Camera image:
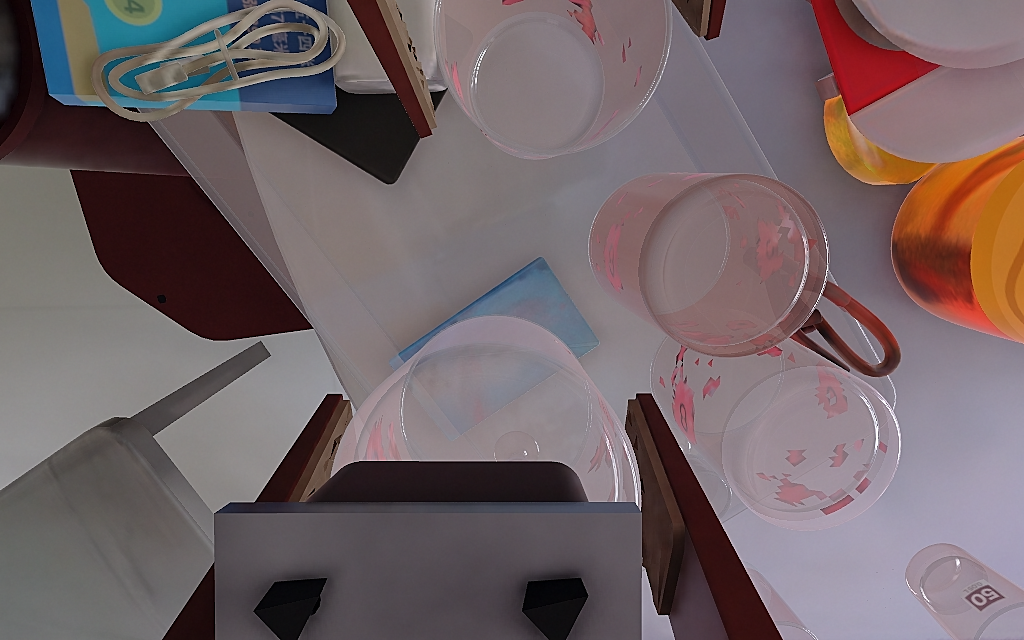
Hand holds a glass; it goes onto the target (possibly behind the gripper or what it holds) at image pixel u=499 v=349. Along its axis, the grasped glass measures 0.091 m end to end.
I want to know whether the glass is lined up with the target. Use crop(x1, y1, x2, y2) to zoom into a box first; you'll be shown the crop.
crop(240, 190, 690, 640)
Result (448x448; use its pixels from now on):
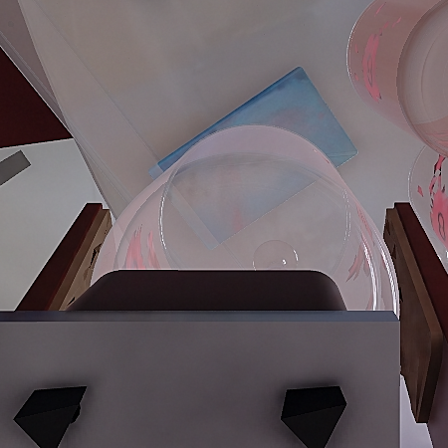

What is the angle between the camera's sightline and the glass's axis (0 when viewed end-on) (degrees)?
11°

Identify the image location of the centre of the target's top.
[258, 158]

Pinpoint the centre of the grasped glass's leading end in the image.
[254, 220]

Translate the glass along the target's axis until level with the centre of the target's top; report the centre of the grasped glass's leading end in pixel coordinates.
[256, 159]

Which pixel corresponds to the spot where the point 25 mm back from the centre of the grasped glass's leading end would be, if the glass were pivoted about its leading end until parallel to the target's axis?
[253, 251]

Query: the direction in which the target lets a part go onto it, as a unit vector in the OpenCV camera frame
[-0.02, -0.22, 0.98]

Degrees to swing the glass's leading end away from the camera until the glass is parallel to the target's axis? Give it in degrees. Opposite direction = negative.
-11

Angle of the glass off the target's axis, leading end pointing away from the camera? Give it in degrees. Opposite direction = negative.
+11

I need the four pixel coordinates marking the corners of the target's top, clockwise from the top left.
[156, 163], [300, 64], [360, 153], [219, 245]

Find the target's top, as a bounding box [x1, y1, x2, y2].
[156, 64, 360, 245]

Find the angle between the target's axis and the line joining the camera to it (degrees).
16°

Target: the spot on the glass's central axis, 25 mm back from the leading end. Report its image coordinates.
[253, 235]

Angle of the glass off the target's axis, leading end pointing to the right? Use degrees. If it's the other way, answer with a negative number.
+1

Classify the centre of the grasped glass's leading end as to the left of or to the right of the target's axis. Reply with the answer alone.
left

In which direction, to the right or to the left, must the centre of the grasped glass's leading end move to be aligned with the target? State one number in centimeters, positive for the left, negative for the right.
-0.1

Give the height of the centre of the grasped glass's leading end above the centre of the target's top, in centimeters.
7.8 cm
